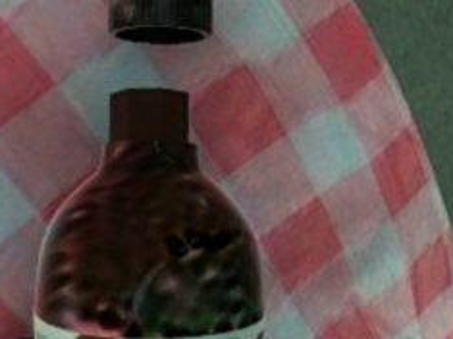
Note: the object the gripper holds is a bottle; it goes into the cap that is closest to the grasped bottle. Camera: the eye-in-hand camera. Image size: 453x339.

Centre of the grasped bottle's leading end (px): (150, 95)
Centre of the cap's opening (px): (159, 35)
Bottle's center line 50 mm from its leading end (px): (149, 273)
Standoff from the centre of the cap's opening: 0.0165 m
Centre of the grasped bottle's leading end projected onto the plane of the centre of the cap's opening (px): (151, 38)
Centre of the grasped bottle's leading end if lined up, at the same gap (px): (158, 94)

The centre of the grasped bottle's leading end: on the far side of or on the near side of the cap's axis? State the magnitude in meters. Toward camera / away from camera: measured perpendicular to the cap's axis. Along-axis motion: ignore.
Unclear from this view: probably between 0.0010 m to the far side and 0.0130 m to the far side. I'd look again from closer, or from another side.

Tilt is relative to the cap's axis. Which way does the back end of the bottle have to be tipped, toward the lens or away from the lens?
Away from the lens

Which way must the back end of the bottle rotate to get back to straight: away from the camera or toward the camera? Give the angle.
Away from the camera, 8°
